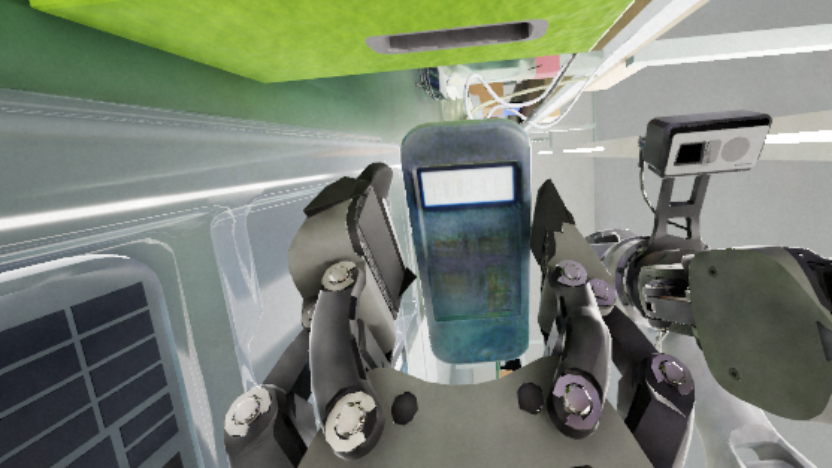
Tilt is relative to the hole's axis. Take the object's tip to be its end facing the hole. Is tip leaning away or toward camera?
toward
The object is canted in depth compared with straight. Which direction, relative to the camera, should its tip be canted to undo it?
Away from the camera
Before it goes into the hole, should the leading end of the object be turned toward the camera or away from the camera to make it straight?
away
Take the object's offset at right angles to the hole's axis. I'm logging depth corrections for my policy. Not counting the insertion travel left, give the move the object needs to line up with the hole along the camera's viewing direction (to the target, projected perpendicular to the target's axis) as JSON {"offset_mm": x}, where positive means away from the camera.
{"offset_mm": -3.1}
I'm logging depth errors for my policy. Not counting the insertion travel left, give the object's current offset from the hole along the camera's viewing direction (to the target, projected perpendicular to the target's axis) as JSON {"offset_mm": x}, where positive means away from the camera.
{"offset_mm": 3.1}
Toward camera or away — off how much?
3.1 mm away from the camera.
